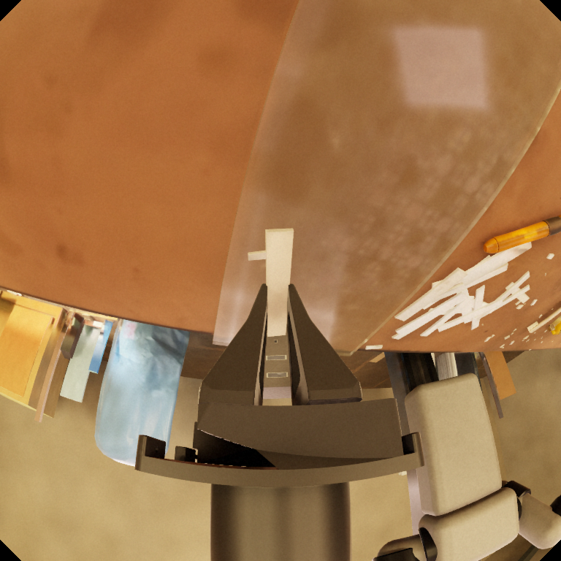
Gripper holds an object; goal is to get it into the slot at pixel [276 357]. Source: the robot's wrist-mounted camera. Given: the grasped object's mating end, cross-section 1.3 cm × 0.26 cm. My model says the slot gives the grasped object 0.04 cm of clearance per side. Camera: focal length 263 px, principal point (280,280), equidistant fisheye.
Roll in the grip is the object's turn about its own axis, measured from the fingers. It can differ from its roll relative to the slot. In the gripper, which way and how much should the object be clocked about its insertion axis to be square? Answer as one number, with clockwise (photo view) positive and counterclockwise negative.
6.4°

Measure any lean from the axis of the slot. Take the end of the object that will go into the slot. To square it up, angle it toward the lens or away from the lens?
Away from the lens

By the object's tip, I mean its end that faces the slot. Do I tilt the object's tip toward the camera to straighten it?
No.

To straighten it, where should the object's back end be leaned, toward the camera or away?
It should be leaned toward the camera.

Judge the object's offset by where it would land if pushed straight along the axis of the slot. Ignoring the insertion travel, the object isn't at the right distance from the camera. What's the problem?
It's too far from the camera.
